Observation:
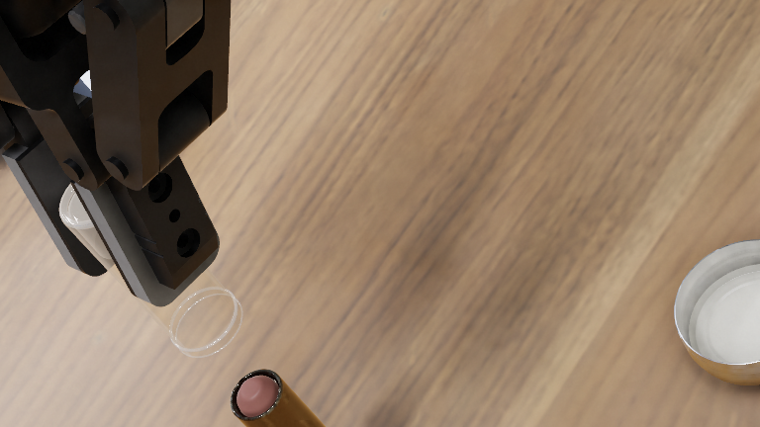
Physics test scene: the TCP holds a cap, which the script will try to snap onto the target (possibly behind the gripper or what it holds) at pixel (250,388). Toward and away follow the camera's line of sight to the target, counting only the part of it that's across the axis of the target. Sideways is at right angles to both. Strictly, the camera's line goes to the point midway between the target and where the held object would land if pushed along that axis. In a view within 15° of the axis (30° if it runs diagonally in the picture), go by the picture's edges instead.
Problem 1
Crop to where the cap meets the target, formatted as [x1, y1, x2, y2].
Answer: [130, 227, 330, 427]
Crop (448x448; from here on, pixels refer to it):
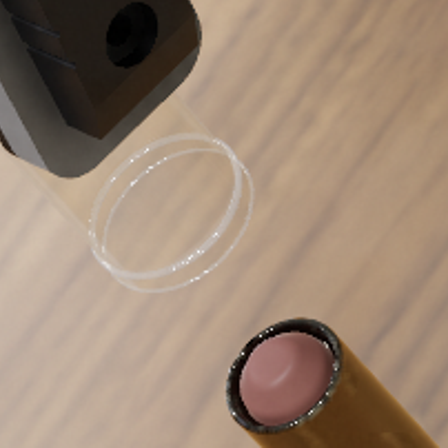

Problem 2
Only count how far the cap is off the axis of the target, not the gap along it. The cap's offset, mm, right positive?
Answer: 3 mm

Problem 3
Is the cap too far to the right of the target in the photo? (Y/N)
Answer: Y

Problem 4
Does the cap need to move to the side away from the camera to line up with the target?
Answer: Yes

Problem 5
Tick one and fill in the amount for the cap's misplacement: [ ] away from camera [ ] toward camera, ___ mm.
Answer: Toward camera, 6 mm

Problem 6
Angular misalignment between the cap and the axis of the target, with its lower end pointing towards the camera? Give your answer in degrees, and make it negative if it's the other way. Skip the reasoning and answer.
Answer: +0.4

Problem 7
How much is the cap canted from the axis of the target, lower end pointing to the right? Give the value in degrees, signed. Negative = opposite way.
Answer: -0.9

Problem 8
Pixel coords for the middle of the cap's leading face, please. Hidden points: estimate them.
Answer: (178, 220)

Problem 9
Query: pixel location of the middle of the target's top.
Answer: (269, 360)

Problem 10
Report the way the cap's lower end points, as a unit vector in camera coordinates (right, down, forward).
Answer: [0.41, 0.58, 0.70]

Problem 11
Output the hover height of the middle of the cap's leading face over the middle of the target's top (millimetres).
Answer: 32 mm

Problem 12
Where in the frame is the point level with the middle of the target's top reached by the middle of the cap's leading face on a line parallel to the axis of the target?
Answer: (318, 370)

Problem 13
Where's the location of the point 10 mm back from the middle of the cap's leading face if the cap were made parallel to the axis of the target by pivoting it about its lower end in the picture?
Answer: (131, 170)
